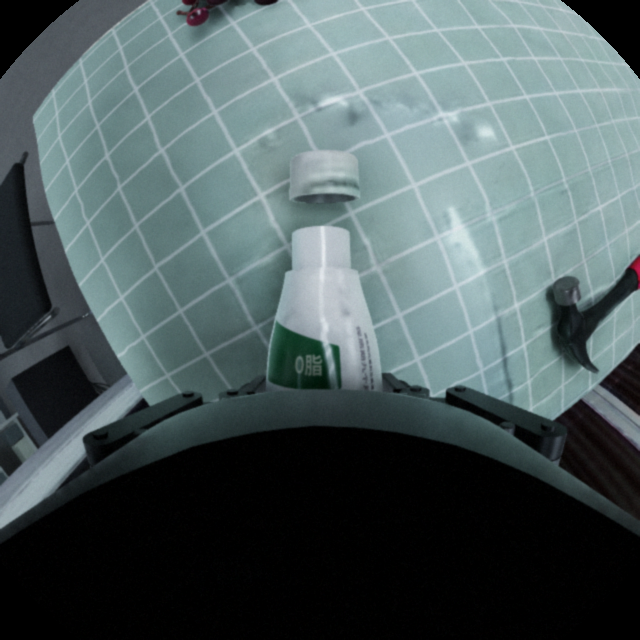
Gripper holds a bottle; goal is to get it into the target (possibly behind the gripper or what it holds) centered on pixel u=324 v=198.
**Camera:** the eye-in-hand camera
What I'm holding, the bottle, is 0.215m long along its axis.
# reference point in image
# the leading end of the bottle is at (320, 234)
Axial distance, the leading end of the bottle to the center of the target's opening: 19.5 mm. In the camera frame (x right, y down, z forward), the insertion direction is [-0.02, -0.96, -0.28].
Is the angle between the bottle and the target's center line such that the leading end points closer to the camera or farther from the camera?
farther
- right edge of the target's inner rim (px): (356, 198)
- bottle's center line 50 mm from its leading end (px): (322, 329)
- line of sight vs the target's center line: 81 degrees
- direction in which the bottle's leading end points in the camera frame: [-0.02, -1.00, -0.05]
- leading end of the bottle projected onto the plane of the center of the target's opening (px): (319, 197)
